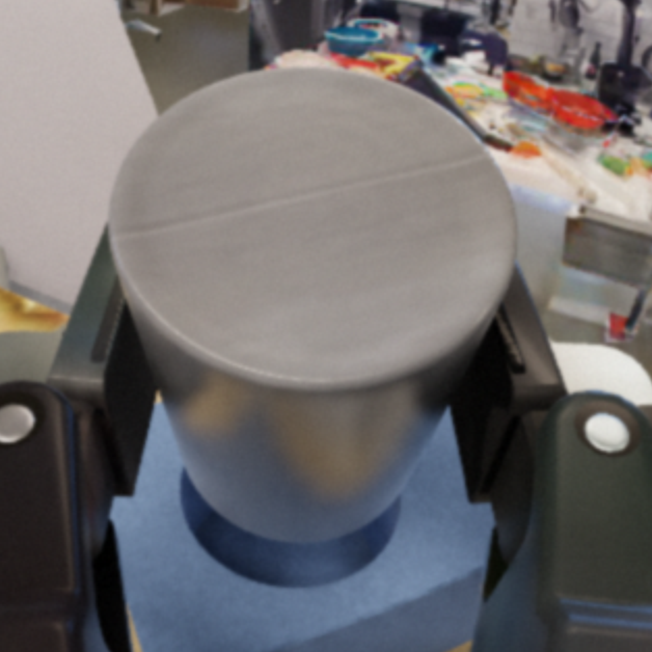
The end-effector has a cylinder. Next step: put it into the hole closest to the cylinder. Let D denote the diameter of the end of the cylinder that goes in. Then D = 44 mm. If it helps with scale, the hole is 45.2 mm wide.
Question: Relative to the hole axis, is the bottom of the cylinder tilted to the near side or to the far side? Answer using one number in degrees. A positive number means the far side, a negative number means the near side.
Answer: 18.2
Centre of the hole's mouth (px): (290, 489)
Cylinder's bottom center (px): (298, 425)
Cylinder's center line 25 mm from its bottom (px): (305, 362)
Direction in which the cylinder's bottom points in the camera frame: [-0.02, 0.61, 0.79]
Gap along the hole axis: 20.2 mm
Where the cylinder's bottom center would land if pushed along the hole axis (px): (290, 488)
